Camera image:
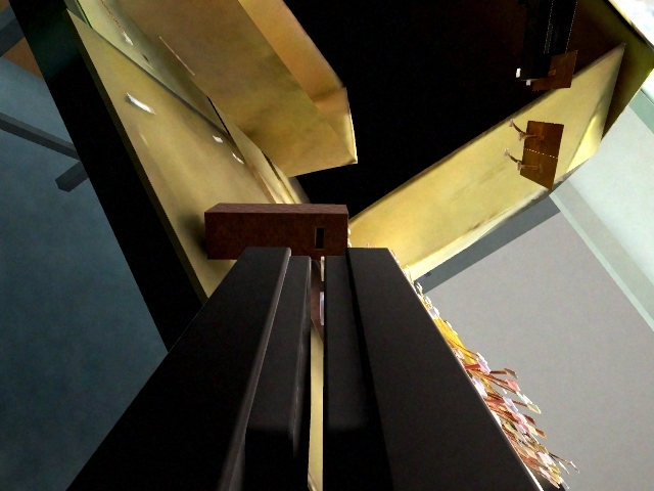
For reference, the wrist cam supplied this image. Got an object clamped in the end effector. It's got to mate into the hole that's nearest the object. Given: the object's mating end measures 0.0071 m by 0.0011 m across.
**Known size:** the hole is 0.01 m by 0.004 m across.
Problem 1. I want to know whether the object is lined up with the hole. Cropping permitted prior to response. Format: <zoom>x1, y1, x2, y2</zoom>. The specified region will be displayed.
<zoom>260, 170, 370, 280</zoom>
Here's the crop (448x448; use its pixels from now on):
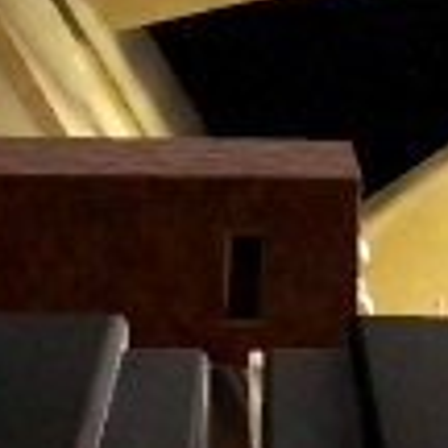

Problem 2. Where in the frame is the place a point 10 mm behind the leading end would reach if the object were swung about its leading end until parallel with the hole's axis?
(255, 426)

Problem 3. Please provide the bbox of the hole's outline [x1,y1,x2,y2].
[225, 235, 260, 318]

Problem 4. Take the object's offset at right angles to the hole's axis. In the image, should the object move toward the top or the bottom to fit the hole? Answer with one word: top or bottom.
bottom

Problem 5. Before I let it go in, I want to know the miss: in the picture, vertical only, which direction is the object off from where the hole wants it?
Up

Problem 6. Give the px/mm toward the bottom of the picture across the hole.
8.3

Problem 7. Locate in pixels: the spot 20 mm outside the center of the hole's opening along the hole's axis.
(239, 322)

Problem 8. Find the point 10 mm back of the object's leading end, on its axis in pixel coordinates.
(257, 425)

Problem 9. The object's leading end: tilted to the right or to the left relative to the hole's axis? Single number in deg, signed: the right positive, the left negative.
-1

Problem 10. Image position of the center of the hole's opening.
(242, 277)

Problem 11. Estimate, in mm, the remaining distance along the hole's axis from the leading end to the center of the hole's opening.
Unclear when looking along the axis: roughly 35 to 55 mm. A look from the side would help.

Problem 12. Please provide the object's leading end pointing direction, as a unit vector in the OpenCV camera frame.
[-0.02, -0.25, 0.97]

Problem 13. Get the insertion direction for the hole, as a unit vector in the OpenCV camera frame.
[0.00, -0.26, 0.97]

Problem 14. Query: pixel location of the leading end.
(256, 389)

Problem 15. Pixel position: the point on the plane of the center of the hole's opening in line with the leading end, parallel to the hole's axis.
(259, 262)
